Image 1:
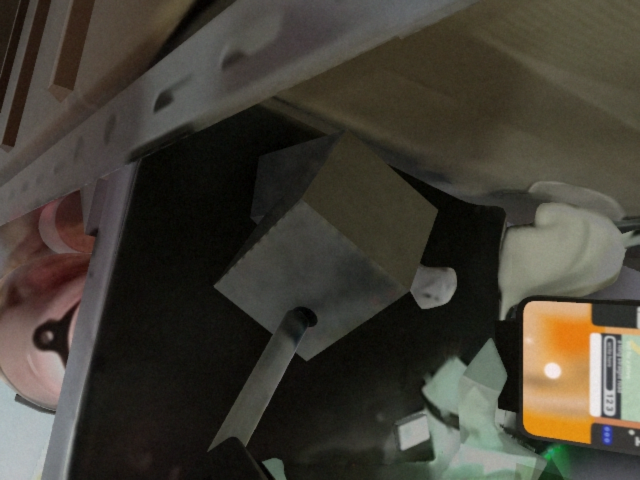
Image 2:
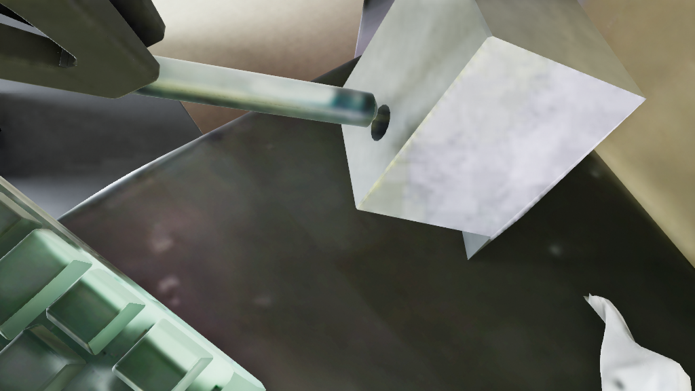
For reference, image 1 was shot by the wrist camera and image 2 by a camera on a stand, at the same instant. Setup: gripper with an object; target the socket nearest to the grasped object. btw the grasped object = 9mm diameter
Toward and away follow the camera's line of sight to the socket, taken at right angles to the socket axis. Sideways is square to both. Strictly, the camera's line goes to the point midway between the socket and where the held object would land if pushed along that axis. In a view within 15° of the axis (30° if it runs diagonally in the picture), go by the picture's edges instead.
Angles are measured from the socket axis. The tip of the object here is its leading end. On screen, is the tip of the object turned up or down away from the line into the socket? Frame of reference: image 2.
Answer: up
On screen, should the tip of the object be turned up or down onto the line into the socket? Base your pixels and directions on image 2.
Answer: down
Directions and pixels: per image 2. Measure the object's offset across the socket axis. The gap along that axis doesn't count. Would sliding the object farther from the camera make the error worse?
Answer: Yes
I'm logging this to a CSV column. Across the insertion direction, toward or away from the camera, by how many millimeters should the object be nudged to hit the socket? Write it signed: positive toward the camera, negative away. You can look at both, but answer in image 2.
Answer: 1.1
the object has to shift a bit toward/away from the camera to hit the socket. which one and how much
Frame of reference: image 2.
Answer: toward, 1.1 mm
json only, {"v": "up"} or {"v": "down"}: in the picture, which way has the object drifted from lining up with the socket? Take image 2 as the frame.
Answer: {"v": "up"}
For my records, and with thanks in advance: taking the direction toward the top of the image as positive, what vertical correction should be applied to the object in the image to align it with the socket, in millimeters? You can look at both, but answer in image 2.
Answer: -2.5 mm
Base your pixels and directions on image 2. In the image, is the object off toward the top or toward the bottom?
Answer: Top
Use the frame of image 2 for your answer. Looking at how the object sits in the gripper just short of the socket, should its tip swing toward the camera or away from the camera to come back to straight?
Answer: Its tip should swing 3° away from the camera.
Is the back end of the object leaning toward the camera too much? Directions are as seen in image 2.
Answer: No
